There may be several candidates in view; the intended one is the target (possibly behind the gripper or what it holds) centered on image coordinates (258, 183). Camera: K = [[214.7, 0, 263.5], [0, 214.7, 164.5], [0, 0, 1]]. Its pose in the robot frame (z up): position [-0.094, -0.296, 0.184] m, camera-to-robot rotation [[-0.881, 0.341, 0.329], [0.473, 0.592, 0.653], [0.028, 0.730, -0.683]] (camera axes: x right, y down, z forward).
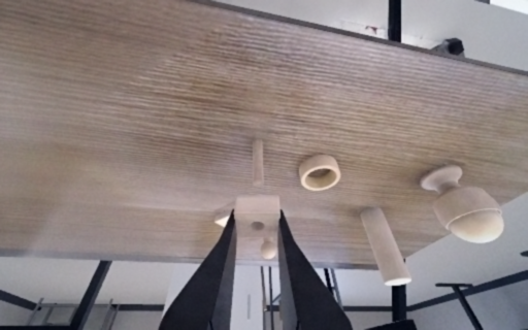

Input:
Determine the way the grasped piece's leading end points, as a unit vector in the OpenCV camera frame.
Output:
[-0.02, -0.64, 0.77]

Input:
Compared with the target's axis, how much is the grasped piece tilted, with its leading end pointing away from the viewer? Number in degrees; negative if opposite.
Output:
+7

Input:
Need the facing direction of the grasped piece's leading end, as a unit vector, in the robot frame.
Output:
[0.05, 0.12, -0.99]

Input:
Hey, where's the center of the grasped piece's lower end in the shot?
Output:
[257, 207]

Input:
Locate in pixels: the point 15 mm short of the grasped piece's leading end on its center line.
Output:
[257, 225]

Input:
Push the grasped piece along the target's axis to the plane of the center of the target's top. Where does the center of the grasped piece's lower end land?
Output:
[257, 185]

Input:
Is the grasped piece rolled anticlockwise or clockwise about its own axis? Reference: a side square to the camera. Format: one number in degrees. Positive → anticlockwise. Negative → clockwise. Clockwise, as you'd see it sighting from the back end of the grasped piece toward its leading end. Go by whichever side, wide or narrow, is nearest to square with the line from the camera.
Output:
0

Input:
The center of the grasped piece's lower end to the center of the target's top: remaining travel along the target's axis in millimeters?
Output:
21 mm

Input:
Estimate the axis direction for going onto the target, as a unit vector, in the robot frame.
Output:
[0.00, 0.00, -1.00]

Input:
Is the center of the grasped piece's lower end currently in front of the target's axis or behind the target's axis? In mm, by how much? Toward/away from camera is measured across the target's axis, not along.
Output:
Behind, 2 mm

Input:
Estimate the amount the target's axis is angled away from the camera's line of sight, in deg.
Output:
52°
